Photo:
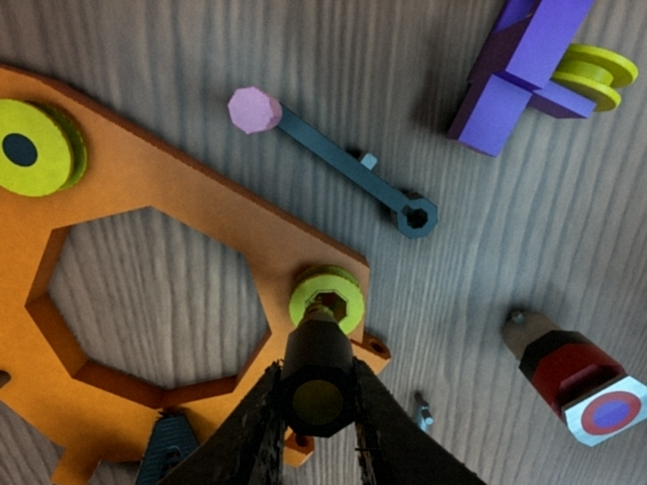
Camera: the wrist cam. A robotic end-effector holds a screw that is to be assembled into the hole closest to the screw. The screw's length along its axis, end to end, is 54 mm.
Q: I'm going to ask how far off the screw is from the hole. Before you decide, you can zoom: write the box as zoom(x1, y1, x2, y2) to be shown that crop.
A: zoom(210, 250, 410, 450)
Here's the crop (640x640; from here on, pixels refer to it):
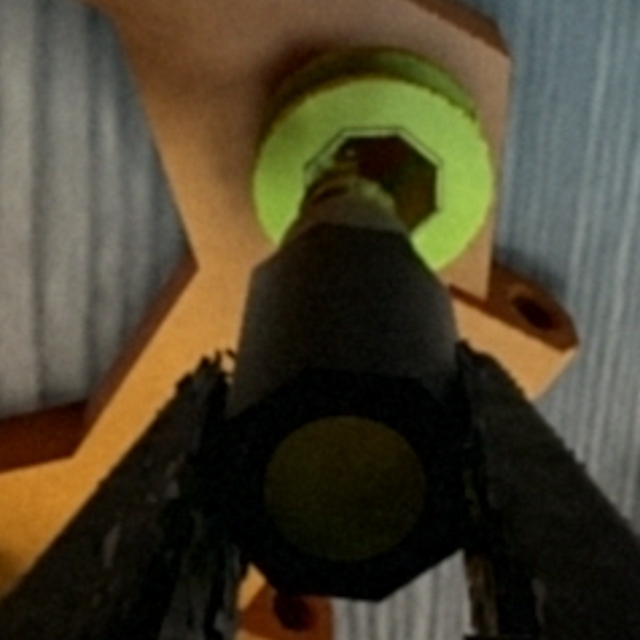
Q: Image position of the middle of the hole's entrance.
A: [373, 190]
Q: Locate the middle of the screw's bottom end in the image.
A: [346, 204]
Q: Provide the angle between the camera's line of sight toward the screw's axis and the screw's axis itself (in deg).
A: 24°
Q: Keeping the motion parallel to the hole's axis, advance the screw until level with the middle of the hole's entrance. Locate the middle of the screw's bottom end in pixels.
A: [344, 155]
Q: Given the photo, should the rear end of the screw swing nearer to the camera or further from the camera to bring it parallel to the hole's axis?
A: further
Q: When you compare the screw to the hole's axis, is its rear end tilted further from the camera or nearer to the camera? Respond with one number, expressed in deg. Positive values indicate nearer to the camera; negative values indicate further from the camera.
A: 9
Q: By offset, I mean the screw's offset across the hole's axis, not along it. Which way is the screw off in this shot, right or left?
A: It's off to the left.
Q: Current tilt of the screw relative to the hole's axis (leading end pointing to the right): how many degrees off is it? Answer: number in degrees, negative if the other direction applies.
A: 1
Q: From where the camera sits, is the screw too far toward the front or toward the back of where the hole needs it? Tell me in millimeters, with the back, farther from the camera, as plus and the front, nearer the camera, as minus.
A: -5.9 mm
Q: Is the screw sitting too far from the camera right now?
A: No
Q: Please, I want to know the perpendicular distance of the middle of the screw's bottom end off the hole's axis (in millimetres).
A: 7.0 mm
